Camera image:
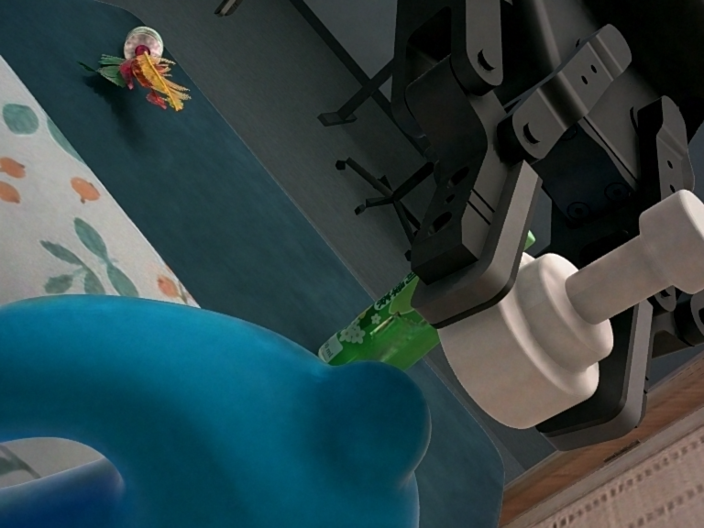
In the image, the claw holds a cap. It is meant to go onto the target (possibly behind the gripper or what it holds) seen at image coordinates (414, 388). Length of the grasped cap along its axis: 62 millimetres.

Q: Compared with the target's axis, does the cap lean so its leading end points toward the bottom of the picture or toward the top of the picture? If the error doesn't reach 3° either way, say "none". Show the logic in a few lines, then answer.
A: Leading end at (488, 353)
30 mm back along its center line: (604, 288)
If it were straight, that would be at (599, 270)
The difference has a component of 16.1 px toward the bottom of the picture
At about 4.99 px/mm, that's 16.1 / 4.99 = 3.2 mm
Its rear end leans asin(3.2 / 30) = 6° that way, so its leading end points toward the top of the picture
Final answer: up
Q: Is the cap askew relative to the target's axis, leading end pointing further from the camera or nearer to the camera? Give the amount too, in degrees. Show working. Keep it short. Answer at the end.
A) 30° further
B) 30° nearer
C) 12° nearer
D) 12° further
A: If it were straight, the cap would be seen about 74° from end-on
It's seen about 62° from end-on
Its rear end leans 74 - 62 = 12° nearer to the camera, so its leading end points further from the camera
Final answer: D
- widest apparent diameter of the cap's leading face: 166 px
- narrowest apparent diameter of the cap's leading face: 77 px
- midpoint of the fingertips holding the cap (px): (527, 350)
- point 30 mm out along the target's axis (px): (517, 311)
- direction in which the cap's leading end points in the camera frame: [-0.68, 0.50, 0.54]
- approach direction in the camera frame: [-0.72, 0.61, 0.33]
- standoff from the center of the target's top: 18.6 mm
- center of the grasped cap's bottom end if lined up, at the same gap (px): (477, 341)
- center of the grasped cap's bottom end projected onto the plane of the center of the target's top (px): (425, 399)
